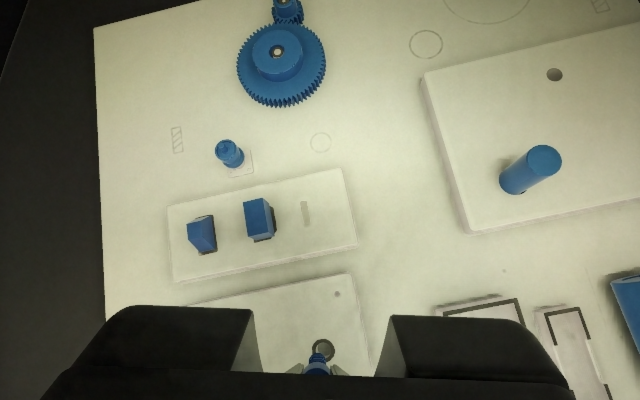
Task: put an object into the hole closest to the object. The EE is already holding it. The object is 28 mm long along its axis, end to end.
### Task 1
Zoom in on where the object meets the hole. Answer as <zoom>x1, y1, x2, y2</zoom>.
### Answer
<zoom>260, 300, 360, 400</zoom>
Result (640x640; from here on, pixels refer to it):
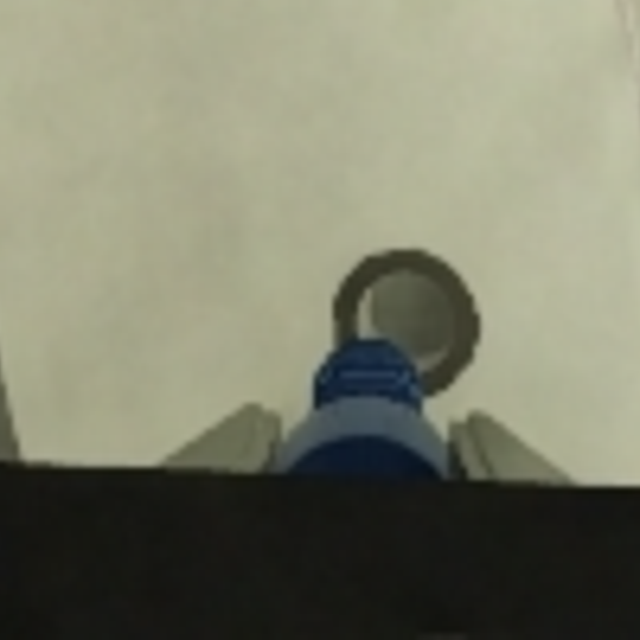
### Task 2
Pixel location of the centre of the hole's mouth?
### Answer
(405, 324)
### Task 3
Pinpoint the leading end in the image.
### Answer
(367, 392)
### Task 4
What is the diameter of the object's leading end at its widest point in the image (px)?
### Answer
115 px
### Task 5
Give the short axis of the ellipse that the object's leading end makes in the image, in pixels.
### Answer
109 px
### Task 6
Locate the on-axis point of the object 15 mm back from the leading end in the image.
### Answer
(364, 466)
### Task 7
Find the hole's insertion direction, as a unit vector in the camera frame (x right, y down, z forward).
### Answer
[0.11, 0.23, 0.97]
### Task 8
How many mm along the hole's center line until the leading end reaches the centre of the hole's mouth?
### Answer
Hard to tell from nearly end-on: roughly 9 to 32 mm. A look from the side would help.
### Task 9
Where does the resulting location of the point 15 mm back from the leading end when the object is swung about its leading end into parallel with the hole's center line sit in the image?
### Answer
(341, 438)
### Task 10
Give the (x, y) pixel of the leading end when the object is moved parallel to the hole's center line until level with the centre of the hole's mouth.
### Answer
(406, 323)
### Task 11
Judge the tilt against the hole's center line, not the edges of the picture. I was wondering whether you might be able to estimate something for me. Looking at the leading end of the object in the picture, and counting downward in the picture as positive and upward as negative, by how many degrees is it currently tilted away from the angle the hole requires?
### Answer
-7°
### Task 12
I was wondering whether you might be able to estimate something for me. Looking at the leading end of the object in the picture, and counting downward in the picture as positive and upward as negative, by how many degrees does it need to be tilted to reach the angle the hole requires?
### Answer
+7°
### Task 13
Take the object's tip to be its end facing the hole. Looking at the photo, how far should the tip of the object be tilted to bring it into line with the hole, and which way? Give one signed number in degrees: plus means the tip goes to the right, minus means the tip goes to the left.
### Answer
6°
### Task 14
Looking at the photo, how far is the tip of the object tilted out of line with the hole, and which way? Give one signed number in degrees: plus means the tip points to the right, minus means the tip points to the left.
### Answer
-6°
